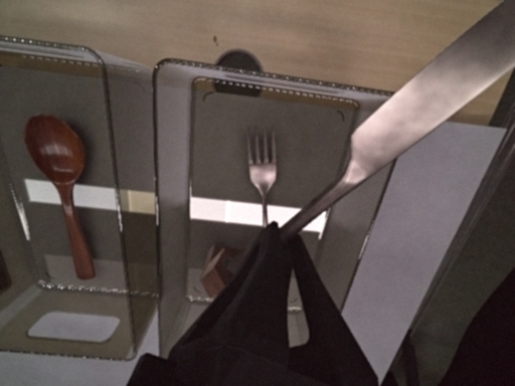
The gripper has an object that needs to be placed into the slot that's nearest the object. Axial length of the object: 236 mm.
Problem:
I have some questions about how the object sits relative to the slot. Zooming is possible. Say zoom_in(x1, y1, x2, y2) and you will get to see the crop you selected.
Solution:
zoom_in(160, 210, 270, 320)
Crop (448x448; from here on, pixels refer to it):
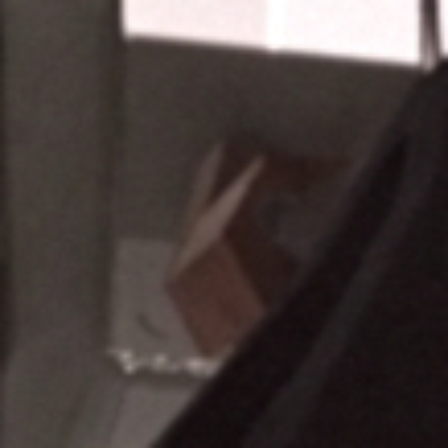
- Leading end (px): [302, 251]
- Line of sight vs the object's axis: 33 deg
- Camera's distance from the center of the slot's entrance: 19.9 cm
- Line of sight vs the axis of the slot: 24 deg
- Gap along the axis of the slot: 2.7 mm
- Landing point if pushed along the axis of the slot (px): [298, 255]
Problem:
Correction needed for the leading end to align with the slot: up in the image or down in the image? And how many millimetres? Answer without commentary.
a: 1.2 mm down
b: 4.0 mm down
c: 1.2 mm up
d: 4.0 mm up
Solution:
d
